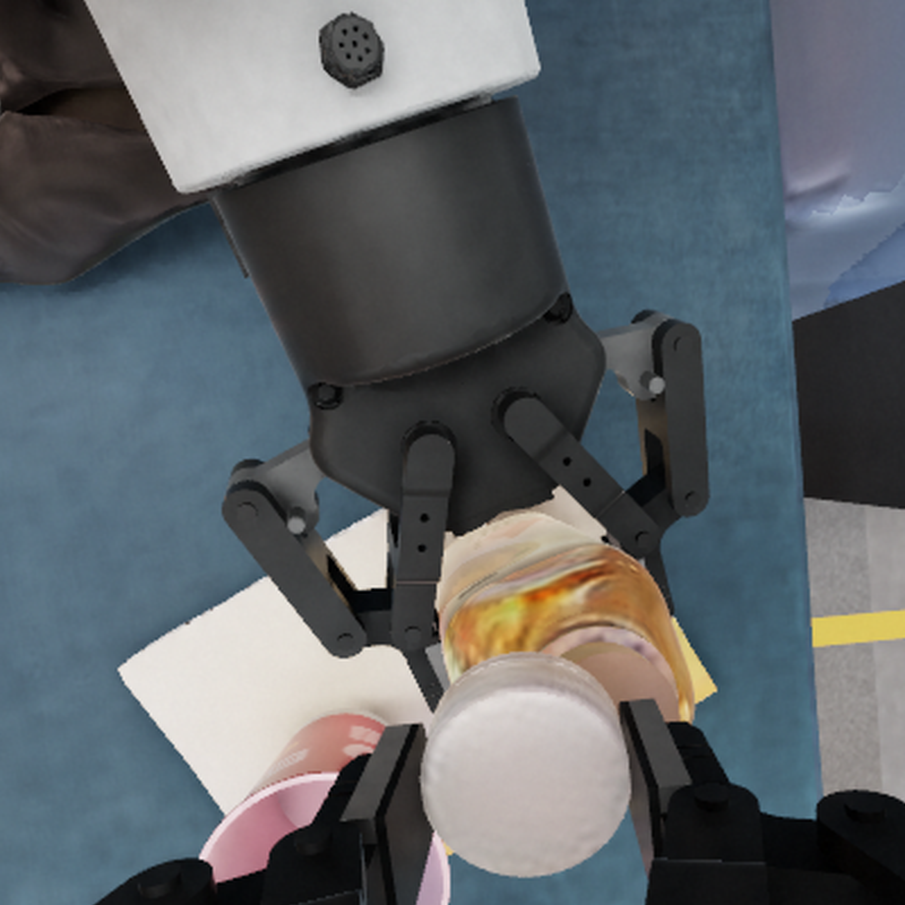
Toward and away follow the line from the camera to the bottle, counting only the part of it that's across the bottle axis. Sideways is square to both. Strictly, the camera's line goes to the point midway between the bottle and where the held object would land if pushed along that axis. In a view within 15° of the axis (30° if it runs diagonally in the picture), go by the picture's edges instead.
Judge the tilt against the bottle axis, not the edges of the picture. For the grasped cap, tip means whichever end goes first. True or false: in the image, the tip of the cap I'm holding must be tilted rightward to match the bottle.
False
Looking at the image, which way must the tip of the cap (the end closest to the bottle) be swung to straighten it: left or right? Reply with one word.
left
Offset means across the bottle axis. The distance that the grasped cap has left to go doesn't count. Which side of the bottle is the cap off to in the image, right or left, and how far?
Left, 16.6 mm
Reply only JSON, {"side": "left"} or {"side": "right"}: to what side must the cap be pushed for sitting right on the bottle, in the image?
{"side": "right"}
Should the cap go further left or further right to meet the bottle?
right
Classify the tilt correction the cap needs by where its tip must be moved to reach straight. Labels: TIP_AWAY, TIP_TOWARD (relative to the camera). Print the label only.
TIP_AWAY
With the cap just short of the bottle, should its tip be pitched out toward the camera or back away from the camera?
Back away from the camera
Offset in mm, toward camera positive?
8.7 mm
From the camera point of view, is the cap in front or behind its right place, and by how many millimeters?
In front, 8.7 mm
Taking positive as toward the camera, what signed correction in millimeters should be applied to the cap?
-8.7 mm
